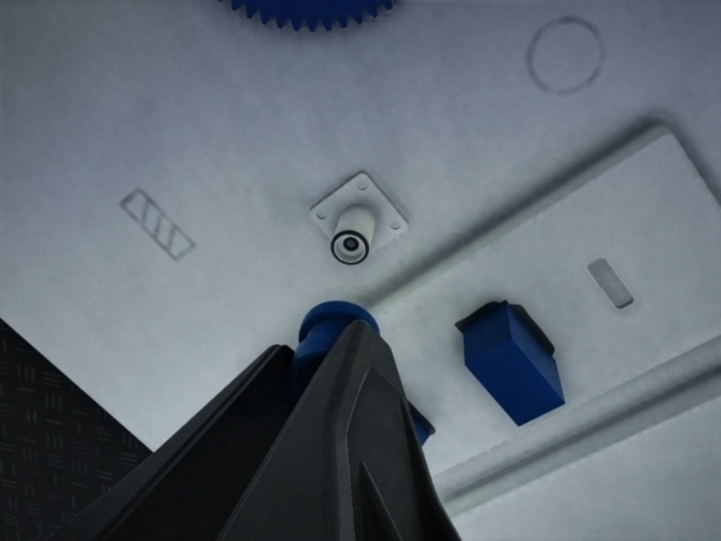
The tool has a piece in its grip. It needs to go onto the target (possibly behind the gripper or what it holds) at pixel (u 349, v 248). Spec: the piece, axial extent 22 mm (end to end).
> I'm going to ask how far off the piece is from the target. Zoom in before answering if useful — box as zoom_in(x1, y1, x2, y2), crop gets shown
zoom_in(240, 190, 430, 380)
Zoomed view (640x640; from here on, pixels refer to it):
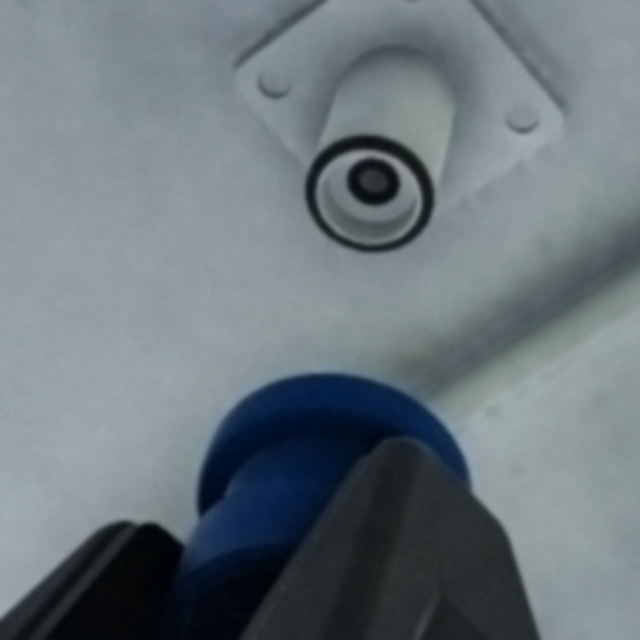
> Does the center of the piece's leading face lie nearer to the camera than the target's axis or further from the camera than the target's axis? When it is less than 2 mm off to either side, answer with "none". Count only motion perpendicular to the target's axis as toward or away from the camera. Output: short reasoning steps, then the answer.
Leading end at x=338, y=483, target at x=368, y=198
Gap along the axis ≈ 29.4 mm
Pushed straight on, it lands at x=405, y=229
Its miss has a component of 20.3 px further from the camera
Scale that way ≈ 13.63 px/mm
Offset = 20.3 / 13.63 = 1.5 mm
Answer: none
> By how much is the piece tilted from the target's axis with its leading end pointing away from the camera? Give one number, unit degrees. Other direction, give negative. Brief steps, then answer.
If it were straight, the piece would be seen about 35° from end-on
It's seen about 36° from end-on
Its rear end leans 36 - 35 = 1° further from the camera, so its leading end points nearer to the camera
Answer: -1
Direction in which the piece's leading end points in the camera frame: [0.13, -0.49, 0.86]
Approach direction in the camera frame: [0.12, -0.48, 0.87]
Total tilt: 1°
